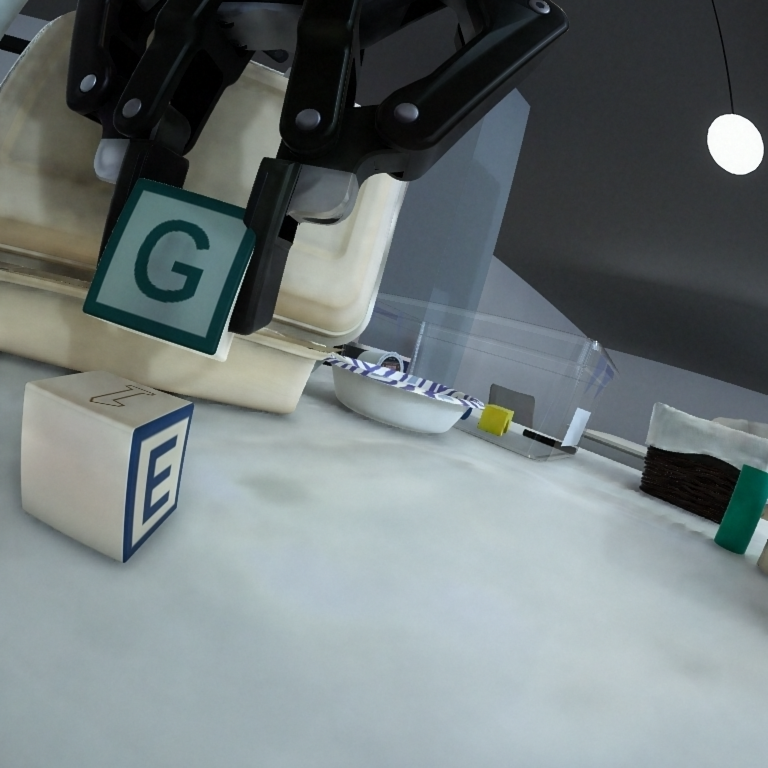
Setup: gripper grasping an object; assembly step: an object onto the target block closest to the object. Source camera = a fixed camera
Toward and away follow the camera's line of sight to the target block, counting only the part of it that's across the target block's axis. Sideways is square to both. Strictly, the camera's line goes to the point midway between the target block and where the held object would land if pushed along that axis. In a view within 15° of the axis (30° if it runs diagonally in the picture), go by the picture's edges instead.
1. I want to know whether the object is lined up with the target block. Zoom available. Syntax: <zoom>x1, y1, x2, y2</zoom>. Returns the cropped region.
<zoom>0, 150, 390, 540</zoom>
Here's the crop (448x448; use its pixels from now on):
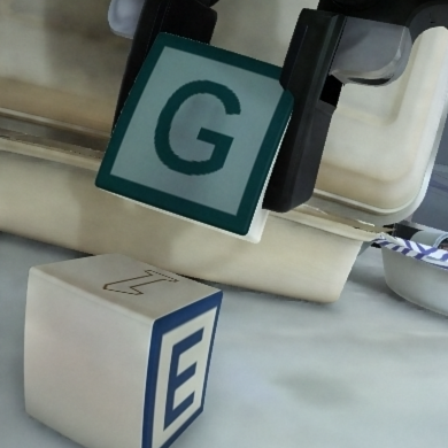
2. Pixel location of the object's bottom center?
(184, 219)
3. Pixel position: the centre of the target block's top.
(130, 279)
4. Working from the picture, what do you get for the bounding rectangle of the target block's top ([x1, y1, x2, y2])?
[25, 250, 226, 322]
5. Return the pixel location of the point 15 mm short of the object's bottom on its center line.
(209, 147)
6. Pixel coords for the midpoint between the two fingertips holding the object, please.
(210, 186)
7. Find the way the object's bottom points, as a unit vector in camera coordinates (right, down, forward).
[-0.28, 0.96, -0.08]
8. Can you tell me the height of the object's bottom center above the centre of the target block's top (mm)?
13 mm
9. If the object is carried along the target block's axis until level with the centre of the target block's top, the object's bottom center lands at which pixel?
(170, 282)
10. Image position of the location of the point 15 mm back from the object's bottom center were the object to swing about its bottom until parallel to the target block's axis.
(204, 144)
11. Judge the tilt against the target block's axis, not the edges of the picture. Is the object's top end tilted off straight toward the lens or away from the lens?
Away from the lens, 8 degrees.
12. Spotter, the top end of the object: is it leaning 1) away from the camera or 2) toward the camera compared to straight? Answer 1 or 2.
1
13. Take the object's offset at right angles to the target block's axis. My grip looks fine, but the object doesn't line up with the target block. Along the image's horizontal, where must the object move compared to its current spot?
To the left of it.
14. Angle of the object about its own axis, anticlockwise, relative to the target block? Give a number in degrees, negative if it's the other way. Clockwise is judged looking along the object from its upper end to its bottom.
+12
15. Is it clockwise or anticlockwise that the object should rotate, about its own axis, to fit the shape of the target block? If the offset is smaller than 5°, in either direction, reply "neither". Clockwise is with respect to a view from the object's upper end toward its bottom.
Clockwise
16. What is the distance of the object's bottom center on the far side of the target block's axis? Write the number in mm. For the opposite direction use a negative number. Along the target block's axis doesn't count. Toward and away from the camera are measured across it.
+3
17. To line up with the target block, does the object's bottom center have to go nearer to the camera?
Yes
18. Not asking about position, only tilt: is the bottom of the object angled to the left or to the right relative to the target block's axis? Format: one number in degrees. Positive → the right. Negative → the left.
-5
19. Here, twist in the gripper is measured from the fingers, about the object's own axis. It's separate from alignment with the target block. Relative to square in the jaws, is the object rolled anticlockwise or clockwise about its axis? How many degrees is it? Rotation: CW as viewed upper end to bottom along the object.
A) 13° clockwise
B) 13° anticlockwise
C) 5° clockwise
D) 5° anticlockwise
B
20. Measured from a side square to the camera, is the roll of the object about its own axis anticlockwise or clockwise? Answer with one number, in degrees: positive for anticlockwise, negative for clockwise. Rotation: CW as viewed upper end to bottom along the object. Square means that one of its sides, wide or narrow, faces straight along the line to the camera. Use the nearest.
-14
